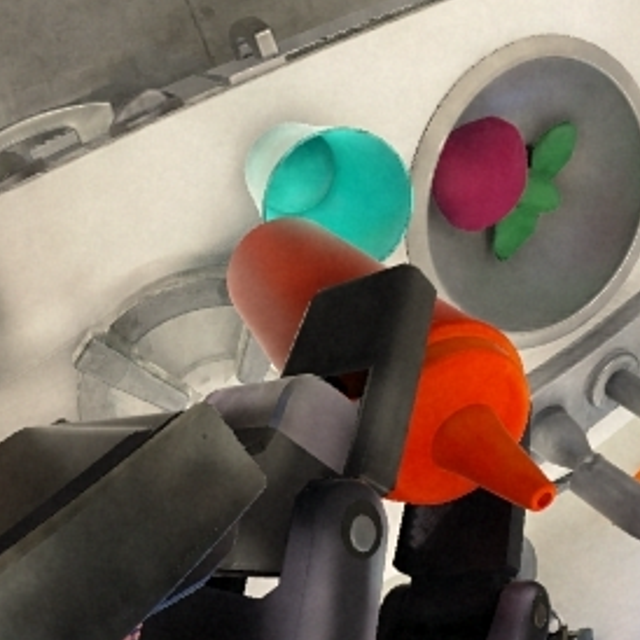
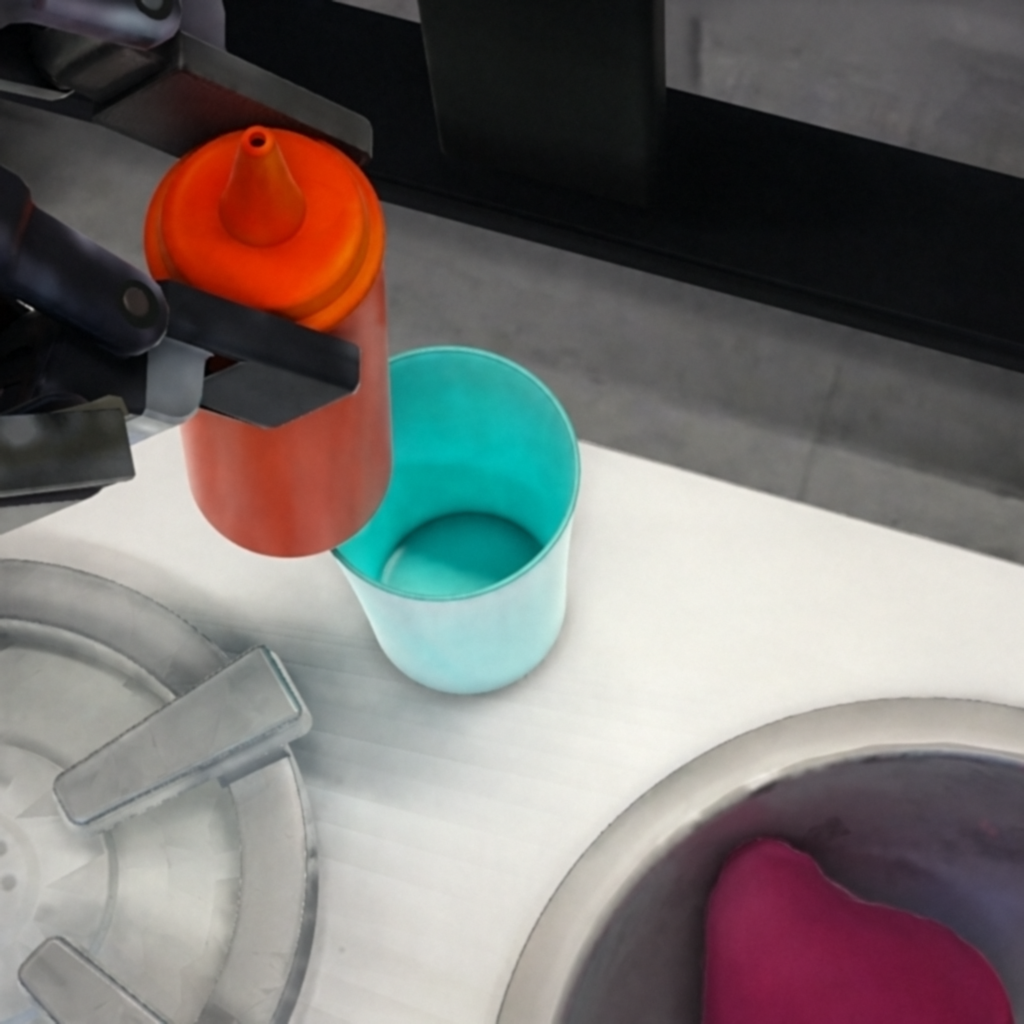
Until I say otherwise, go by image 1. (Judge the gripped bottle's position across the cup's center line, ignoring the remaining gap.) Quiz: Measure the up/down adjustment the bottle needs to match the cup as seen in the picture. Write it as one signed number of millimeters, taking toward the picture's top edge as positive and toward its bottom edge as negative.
+17.5 mm
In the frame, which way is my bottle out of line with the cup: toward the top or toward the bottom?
bottom
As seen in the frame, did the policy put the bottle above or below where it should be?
Below
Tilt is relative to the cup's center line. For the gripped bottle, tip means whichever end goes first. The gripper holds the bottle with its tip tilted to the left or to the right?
The tip is tilted to the left.
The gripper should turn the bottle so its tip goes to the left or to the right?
So the tip goes to the right.
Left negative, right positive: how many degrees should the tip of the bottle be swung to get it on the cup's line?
4.1°
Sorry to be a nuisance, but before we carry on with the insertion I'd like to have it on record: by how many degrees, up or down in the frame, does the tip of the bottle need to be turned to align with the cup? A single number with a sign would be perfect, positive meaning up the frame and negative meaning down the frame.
+3.1°
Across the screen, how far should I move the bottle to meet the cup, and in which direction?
19.0 mm to the right
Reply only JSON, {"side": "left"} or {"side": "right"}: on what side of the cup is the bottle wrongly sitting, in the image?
{"side": "left"}
